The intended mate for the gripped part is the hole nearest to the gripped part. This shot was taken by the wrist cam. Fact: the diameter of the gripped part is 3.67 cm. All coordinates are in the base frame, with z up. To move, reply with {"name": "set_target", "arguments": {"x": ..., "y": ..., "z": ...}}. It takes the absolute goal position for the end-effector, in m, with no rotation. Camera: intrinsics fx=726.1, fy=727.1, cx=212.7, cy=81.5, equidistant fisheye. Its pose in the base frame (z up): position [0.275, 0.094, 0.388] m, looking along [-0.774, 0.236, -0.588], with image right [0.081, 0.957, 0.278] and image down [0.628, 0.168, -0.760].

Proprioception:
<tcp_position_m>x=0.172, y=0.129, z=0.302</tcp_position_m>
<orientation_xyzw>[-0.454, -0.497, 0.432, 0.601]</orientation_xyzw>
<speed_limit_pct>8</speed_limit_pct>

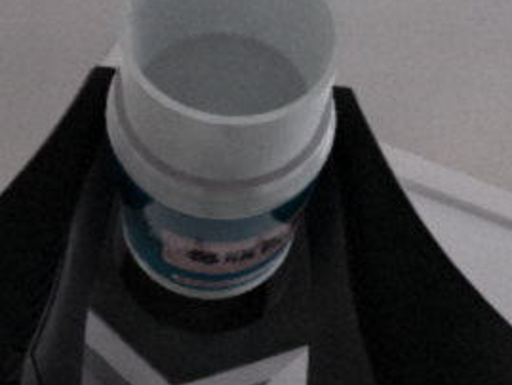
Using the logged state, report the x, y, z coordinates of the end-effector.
x=0.172, y=0.129, z=0.302
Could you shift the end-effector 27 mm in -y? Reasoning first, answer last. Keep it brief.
Now at x=0.172, y=0.129, z=0.302
Move by x=0.000, y=-0.027, z=0.000
x: 0.172 + 0.000 = 0.172
y: 0.129 - 0.027 = 0.102
z: 0.302 + 0.000 = 0.302
Final answer: {"name": "set_target", "arguments": {"x": 0.172, "y": 0.102, "z": 0.302}}
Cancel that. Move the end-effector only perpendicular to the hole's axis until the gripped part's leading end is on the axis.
{"name": "set_target", "arguments": {"x": 0.174, "y": 0.129, "z": 0.301}}
